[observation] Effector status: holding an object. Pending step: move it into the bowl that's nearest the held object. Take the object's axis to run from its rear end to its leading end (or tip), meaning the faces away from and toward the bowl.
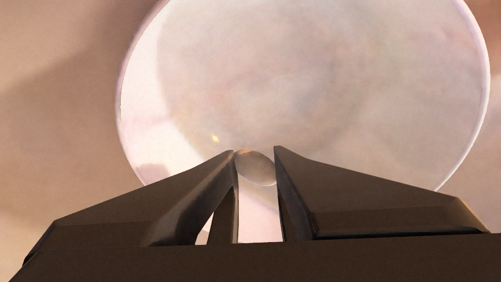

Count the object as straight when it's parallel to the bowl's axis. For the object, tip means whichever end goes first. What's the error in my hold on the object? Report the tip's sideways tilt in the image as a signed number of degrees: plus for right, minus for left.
-7°

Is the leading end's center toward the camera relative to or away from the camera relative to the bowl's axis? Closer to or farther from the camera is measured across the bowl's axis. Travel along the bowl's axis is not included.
Away

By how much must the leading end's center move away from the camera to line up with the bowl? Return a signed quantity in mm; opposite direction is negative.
-8

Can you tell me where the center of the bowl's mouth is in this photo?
(282, 142)

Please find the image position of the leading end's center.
(255, 166)

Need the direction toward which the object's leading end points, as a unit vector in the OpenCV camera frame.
[0.03, -0.63, 0.78]

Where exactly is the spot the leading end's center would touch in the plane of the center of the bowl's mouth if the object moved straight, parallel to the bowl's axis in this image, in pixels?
(256, 160)
